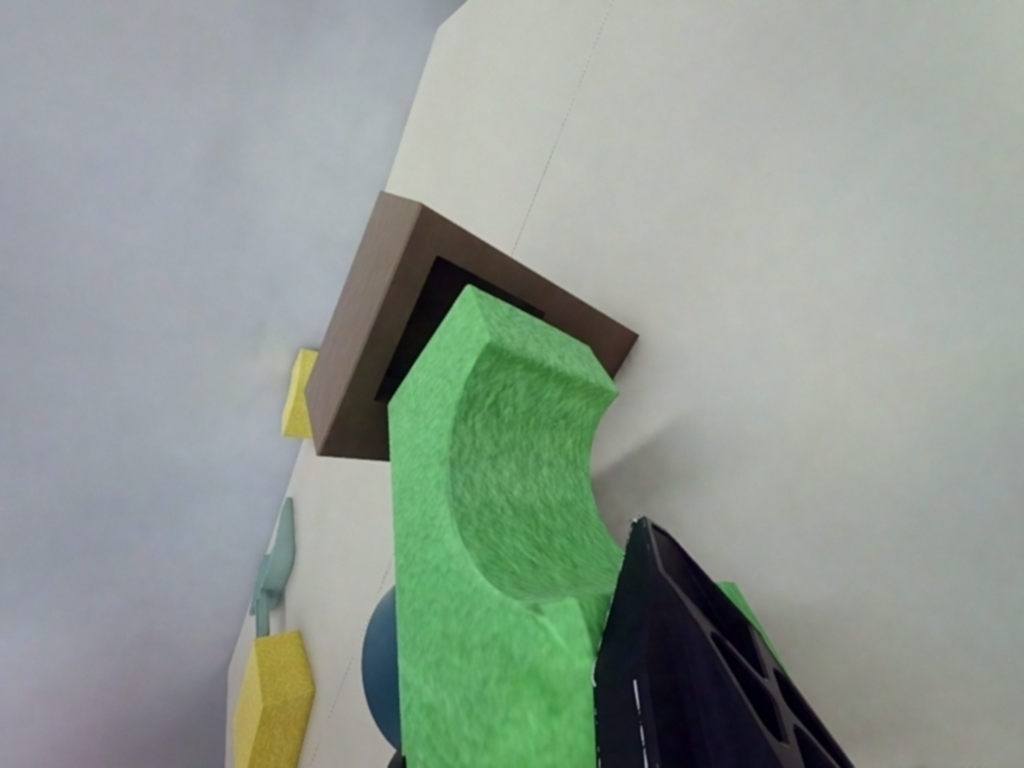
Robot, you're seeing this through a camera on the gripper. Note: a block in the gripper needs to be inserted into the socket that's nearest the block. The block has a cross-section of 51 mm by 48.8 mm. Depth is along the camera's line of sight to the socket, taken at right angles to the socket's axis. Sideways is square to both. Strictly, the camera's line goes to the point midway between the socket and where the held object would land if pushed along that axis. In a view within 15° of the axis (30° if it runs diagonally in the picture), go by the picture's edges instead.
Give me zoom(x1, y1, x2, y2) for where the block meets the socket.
zoom(180, 168, 780, 768)
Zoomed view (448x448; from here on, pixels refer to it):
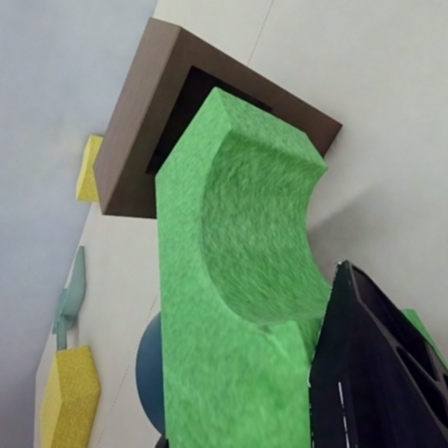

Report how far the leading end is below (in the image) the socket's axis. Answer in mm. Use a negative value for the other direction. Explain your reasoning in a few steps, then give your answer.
Leading end at (231, 152), socket at (213, 137)
Gap along the axis ≈ 17.2 mm
Pushed straight in, it lands at (215, 137)
Its miss has a component of 1.1 px up in the image
Scale that way ≈ 2.04 px/mm
Offset = 1.1 / 2.04 = 0.5 mm
Answer: -0.5

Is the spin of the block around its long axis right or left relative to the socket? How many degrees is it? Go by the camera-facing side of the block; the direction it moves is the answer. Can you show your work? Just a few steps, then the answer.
Across its leading end, its midline runs from (203, 187) to (266, 110)
Matched to the socket, that would run from (202, 187) to (266, 110)
So it's rolled about 1° left
Answer: left, 1 degree

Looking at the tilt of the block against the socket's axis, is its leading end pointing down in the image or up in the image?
up

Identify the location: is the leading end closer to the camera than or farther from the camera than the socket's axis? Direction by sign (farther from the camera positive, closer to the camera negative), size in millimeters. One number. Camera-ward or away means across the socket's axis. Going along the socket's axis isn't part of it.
0.5

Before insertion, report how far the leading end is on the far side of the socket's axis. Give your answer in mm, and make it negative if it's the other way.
0.5

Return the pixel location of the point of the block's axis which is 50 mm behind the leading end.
(264, 258)

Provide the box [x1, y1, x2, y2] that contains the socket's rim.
[144, 64, 273, 189]

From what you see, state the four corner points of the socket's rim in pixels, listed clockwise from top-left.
(191, 64), (273, 107), (229, 189), (144, 173)

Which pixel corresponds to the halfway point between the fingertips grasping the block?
(281, 310)

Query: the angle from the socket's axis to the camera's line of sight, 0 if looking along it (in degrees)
35 degrees

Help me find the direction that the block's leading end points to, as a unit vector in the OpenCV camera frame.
[-0.25, -0.70, 0.66]

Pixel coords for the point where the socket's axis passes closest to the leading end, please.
(230, 153)

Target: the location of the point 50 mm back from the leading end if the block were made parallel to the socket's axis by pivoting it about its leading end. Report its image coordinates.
(306, 223)
